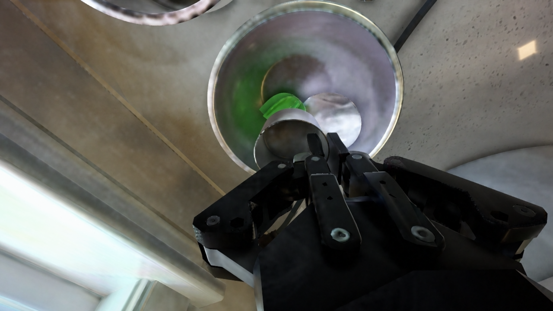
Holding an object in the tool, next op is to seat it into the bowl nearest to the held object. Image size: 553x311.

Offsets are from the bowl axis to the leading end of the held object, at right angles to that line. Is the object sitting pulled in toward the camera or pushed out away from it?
Pulled in toward the camera, 8.4 mm.

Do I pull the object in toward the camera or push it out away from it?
Push it out away from the camera, 8.4 mm.

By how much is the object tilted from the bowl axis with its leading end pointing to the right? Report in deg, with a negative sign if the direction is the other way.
-1

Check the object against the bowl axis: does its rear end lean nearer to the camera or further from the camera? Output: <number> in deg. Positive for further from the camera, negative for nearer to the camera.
-1
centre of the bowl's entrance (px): [303, 115]
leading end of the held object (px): [290, 134]
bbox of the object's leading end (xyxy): [262, 107, 319, 158]
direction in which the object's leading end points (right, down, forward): [0.01, -0.52, 0.85]
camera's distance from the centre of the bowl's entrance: 23.6 cm

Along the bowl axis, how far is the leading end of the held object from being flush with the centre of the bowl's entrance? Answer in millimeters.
Unclear from this far: probably 47 to 71 mm. A closer look would settle it.
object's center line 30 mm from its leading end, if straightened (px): [292, 154]
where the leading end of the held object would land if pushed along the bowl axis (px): [289, 109]
